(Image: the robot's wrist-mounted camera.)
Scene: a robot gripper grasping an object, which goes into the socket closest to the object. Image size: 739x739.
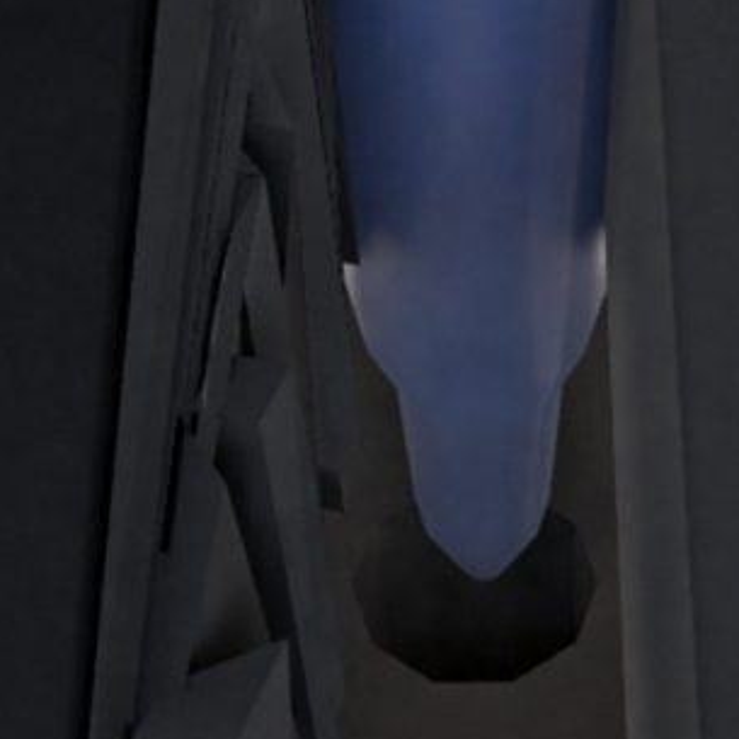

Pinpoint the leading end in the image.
(483, 561)

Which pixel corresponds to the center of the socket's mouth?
(474, 581)

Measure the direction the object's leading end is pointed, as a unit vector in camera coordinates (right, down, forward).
[0.03, 0.52, 0.86]

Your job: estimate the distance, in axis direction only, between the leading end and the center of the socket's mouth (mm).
1.9 mm

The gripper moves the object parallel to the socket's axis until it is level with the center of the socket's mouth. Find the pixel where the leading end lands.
(484, 585)

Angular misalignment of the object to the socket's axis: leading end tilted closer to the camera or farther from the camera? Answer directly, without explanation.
Farther

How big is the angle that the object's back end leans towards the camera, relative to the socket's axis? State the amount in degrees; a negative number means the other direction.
12.6

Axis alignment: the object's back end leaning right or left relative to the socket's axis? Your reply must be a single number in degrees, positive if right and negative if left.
0.3

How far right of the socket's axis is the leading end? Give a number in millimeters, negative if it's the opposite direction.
0.5
